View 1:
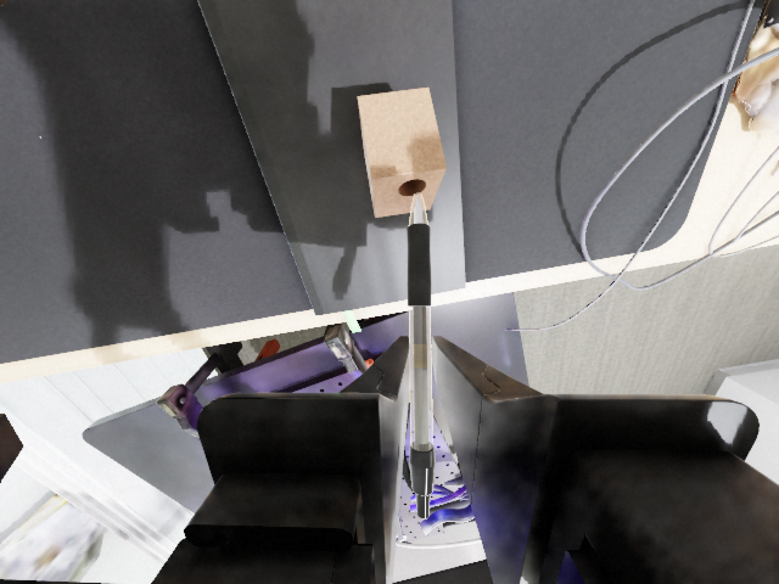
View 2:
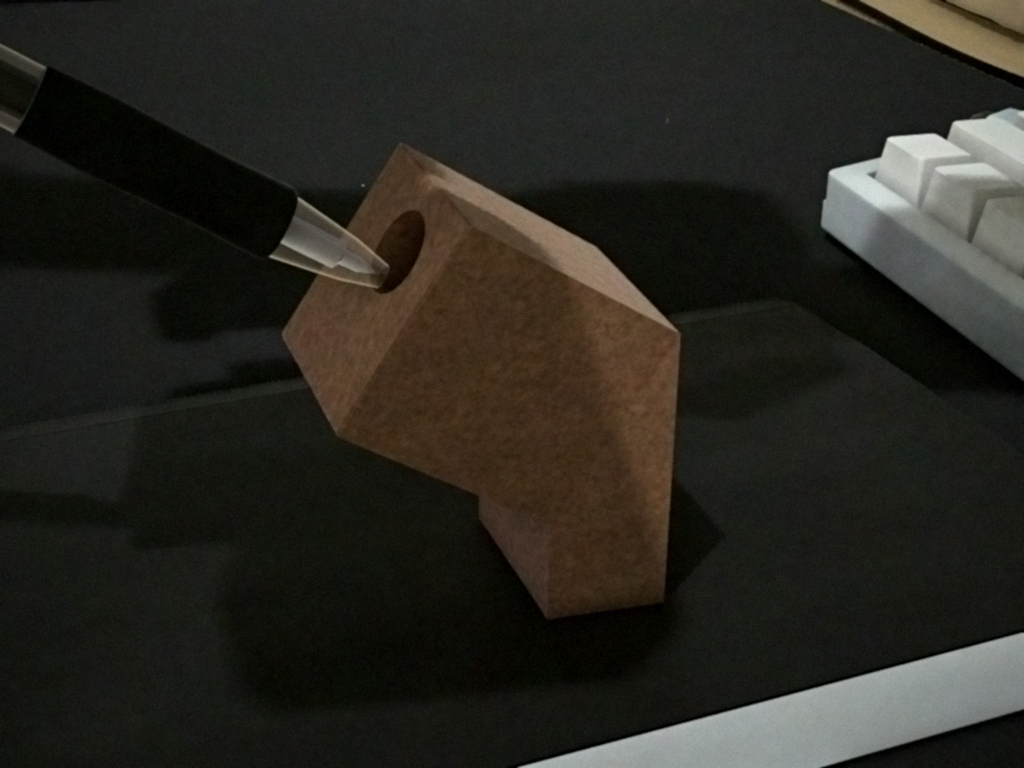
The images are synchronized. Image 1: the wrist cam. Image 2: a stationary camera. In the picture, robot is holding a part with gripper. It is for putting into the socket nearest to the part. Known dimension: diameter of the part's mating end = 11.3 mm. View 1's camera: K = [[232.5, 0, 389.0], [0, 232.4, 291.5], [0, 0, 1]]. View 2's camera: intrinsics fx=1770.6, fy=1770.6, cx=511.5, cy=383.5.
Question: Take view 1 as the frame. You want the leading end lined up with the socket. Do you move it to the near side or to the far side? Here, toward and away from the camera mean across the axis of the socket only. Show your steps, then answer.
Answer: View 1: leading end at [417, 194], socket at [412, 188]
View 2: leading end at [382, 276], socket at [397, 251]
Let g be the gap along the axis, d the offset away from view 1's camera, and s the offset to the right in view 1
s ≈ 2.1 mm
In view 1 it looks 3.4 mm out along the axis: 0.86 g + 0.51 d - 0.01 s = 3.4
In view 2 it looks 4.2 mm across the axis (down is positive): 1.0 d = 4.2
Solving: g = 1.5 mm, d = 4.2 mm
Answer: Near side
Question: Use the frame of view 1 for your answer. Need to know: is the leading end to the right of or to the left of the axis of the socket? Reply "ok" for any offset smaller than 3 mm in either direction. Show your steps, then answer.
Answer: Leading end at [417, 194], socket at [412, 188]
Gap along the axis ≈ 1.4 mm
Pushed straight in, it lands at [417, 191]
Its miss has a component of 4.5 px right
Scale that way ≈ 2.11 px/mm
Offset = 4.5 / 2.11 = 2.1 mm
Answer: ok
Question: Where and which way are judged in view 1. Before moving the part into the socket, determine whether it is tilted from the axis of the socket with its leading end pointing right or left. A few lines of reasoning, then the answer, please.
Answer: Leading end at [417, 194]
50 mm back along its center line: [419, 295]
If it were straight, that would be at [437, 293]
The difference has a component of 18.1 px left
At about 2.18 px/mm, that's 18.1 / 2.18 = 8.3 mm
Its tail end leans asin(8.3 / 50) = 10° that way, so its leading end points right
Answer: Right
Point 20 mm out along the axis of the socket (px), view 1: [419, 227]
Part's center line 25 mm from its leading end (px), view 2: [229, 200]
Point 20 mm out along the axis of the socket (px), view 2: [283, 195]
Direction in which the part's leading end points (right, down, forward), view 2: [0.83, 0.41, 0.38]
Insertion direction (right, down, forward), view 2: [0.77, 0.36, 0.53]
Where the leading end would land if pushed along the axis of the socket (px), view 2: [390, 280]
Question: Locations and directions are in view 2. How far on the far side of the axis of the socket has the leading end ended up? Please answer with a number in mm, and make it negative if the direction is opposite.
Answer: -2.1
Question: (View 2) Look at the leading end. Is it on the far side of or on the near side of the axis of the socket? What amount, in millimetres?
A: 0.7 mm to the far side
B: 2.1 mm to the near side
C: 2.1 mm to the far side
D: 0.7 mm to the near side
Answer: B
